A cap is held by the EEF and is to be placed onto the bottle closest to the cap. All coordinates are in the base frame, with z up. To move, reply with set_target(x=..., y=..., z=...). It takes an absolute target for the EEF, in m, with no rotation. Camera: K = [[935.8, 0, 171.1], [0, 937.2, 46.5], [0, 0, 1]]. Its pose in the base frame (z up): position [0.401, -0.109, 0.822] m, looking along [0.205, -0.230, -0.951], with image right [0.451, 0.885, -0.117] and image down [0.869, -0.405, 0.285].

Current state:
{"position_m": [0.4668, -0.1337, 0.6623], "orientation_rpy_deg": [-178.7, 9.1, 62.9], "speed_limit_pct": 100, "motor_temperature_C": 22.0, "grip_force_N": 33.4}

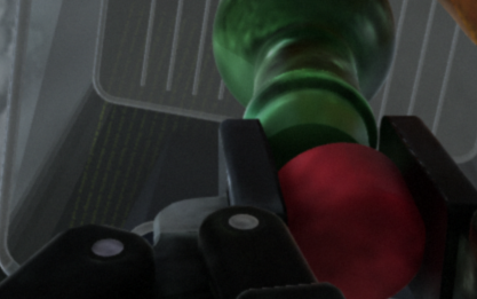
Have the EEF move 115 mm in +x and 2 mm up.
set_target(x=0.5818, y=-0.1337, z=0.6643)
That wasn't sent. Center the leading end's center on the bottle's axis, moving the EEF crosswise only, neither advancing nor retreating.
set_target(x=0.4637, y=-0.1363, z=0.6623)
